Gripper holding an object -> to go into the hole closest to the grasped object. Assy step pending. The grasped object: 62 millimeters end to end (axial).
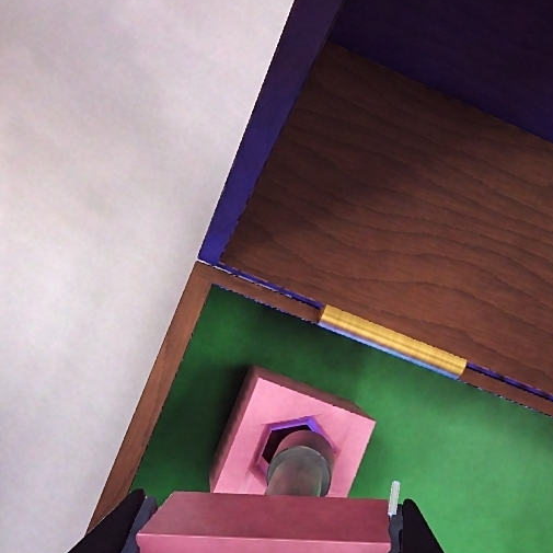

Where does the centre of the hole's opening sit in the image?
(294, 460)
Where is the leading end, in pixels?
(305, 459)
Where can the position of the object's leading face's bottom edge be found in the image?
(305, 488)
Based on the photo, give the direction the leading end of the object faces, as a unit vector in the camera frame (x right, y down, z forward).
[0.03, -0.03, 1.00]
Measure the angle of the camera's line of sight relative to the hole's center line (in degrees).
14
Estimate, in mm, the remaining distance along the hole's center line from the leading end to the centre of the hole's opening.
Can't tell exactly when looking along the axis: about 0 to 16 mm. A side view would settle it.
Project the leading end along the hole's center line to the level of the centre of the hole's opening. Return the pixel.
(299, 449)
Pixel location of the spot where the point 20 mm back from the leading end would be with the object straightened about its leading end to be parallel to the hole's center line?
(320, 485)
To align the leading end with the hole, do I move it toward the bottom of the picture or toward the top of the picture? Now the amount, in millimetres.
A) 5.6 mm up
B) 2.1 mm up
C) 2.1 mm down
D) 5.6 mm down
C
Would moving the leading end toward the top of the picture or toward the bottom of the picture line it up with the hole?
down
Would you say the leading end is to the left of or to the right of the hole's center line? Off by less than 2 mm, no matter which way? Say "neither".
neither
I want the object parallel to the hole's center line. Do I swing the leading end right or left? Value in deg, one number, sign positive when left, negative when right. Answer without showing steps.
12
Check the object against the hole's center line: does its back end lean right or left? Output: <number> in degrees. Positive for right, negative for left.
-12
